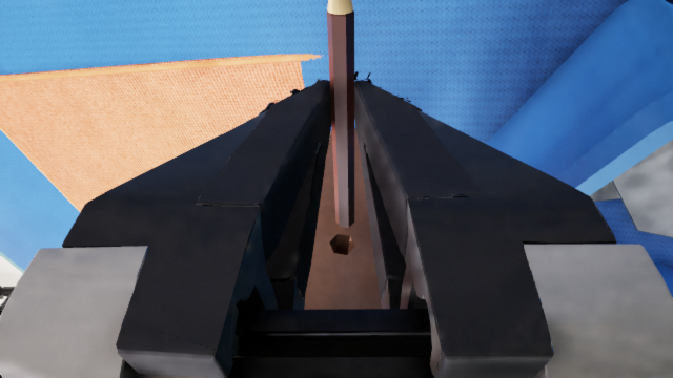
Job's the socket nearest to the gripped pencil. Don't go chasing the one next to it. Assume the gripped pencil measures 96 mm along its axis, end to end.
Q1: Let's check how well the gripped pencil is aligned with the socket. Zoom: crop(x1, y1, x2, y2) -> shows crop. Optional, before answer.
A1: crop(280, 150, 400, 270)
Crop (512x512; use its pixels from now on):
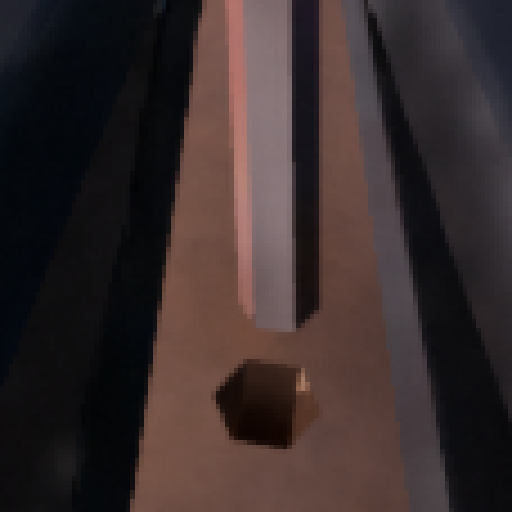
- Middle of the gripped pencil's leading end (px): x=279, y=307
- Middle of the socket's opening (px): x=266, y=403
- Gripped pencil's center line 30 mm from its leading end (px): x=275, y=33
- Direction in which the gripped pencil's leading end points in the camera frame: [0.02, 0.74, 0.67]
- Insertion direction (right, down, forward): [-0.06, 0.66, 0.75]
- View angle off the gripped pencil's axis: 43°
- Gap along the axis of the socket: 14.6 mm
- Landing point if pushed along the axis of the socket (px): x=267, y=401
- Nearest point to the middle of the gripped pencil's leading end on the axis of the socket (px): x=278, y=309
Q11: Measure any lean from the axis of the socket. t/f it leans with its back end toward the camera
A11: false
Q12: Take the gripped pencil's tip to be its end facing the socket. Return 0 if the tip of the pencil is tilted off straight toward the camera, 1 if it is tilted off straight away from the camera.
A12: 0
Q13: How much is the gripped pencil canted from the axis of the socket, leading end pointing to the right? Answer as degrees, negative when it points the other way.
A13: 5
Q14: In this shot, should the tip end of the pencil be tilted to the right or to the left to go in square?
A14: It should be tilted to the left.
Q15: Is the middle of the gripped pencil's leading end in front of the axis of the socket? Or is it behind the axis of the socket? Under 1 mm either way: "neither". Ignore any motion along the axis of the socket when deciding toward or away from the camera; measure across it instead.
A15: neither
